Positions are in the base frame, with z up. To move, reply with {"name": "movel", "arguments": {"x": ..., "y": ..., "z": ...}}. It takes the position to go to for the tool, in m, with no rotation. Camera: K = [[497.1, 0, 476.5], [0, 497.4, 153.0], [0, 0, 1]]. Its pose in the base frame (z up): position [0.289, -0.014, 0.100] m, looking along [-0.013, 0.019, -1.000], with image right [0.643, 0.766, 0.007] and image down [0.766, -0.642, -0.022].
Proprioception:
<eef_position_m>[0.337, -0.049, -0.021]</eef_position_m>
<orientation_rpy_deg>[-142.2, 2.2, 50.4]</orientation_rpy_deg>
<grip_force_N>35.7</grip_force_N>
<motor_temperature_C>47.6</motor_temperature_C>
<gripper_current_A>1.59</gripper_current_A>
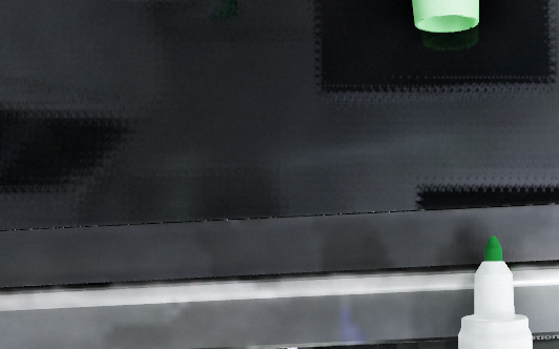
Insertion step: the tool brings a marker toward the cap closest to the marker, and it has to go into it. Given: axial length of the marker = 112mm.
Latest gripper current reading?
1.59 A

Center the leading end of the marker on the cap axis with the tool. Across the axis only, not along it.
{"name": "movel", "arguments": {"x": 0.332, "y": -0.056, "z": -0.019}}
